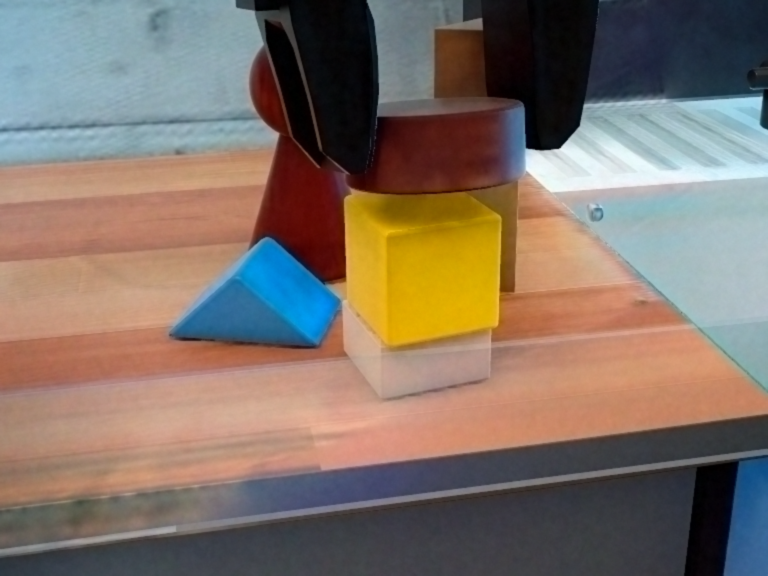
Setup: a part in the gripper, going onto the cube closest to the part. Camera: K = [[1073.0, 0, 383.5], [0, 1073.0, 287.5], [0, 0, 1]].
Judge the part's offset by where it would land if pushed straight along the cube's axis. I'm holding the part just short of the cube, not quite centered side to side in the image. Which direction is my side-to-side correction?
Leftward.

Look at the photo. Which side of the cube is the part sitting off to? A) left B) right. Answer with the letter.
B

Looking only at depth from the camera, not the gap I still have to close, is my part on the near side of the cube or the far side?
It's on the near side.

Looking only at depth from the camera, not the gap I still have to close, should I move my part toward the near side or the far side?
Toward the far side.

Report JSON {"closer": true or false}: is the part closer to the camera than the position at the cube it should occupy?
{"closer": true}

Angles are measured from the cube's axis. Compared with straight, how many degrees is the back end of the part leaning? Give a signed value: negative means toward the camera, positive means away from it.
+9°

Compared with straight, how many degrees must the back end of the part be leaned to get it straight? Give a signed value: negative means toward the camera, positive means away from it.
-9°

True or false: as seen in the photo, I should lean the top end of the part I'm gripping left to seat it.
False

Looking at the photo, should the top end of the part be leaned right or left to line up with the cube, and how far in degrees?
Right, 3°
